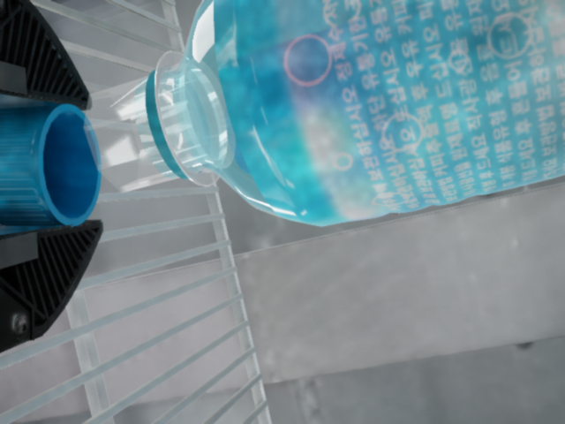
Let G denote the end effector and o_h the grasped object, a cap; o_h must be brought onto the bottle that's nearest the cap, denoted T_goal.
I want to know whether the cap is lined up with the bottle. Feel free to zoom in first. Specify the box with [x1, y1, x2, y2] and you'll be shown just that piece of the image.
[0, 20, 230, 250]
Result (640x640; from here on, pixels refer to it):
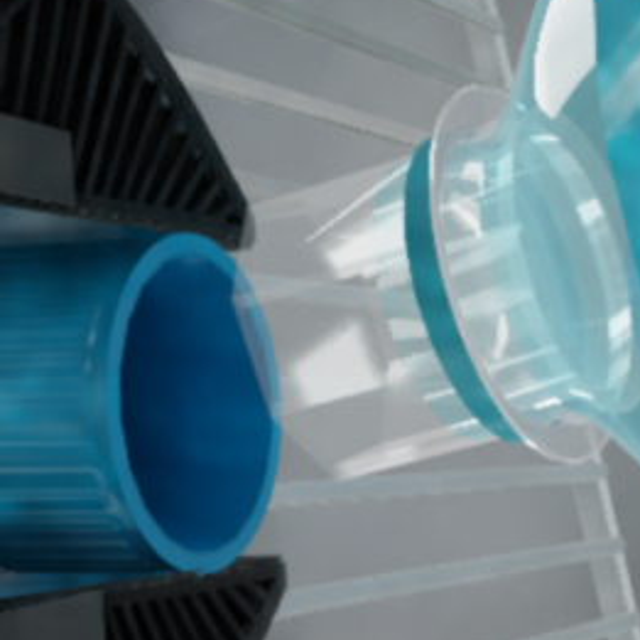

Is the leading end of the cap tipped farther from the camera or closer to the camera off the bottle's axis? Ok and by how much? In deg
3 degrees farther

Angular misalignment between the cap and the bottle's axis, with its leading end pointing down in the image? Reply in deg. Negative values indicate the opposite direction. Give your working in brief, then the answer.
Leading end at (202, 404)
20 mm back along its center line: (9, 411)
If it were straight, that would be at (27, 454)
The difference has a component of 46.2 px up in the image
At about 10.66 px/mm, that's 46.2 / 10.66 = 4.3 mm
Its rear end leans asin(4.3 / 20) = 12° that way, so its leading end points down in the image
Final answer: 12

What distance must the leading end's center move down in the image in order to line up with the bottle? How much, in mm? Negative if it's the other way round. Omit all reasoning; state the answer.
-2.8

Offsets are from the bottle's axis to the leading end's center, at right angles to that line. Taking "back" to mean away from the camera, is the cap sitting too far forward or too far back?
too far back

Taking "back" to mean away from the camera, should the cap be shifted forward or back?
forward

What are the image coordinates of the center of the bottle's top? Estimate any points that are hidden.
(319, 338)

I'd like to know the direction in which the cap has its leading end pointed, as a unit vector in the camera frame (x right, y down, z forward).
[0.98, -0.02, -0.20]

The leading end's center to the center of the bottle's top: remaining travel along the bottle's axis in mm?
16.2 mm

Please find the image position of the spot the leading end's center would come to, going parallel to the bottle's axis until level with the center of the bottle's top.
(353, 362)
